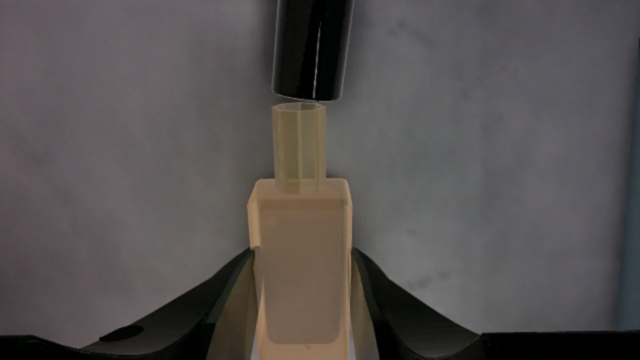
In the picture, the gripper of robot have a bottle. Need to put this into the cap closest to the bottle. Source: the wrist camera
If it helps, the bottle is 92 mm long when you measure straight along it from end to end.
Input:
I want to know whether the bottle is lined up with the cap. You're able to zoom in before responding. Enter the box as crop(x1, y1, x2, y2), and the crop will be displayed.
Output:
crop(170, 60, 380, 270)
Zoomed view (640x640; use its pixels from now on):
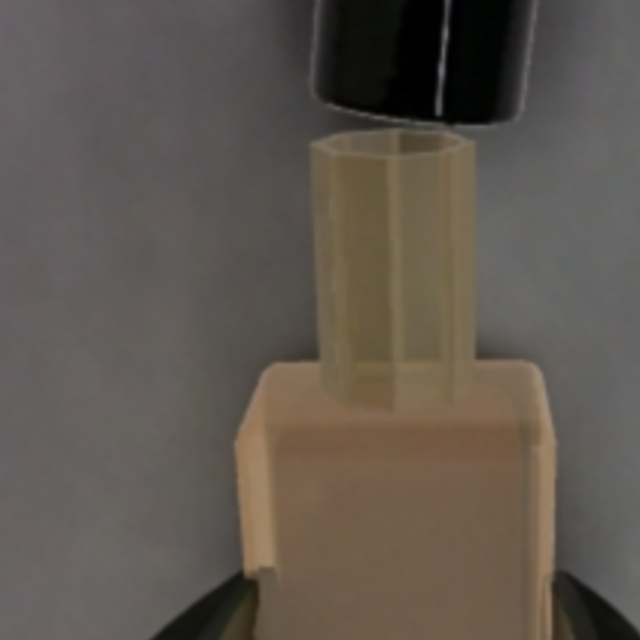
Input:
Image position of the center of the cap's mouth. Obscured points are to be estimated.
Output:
(415, 108)
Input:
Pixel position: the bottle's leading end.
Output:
(392, 142)
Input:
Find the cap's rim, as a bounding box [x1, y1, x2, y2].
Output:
[326, 91, 504, 125]
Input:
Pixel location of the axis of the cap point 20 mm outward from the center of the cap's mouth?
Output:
(396, 296)
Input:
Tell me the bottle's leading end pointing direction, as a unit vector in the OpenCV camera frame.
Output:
[-0.01, -0.94, -0.35]
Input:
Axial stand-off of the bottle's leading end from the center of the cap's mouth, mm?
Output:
4 mm
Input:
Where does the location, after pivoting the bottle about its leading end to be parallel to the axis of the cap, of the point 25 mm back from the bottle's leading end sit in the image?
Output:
(370, 372)
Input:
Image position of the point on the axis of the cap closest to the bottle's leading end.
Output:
(412, 144)
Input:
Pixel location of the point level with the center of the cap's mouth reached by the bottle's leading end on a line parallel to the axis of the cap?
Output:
(396, 106)
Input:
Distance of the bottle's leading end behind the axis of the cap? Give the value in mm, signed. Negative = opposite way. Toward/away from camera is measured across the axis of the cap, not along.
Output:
0
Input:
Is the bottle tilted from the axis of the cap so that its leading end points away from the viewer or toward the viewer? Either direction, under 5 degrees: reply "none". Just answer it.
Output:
none
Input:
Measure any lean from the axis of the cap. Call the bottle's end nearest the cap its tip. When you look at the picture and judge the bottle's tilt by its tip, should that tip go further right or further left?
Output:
The tip should go further right.
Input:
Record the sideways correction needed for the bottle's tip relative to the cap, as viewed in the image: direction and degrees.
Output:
Right, 7°
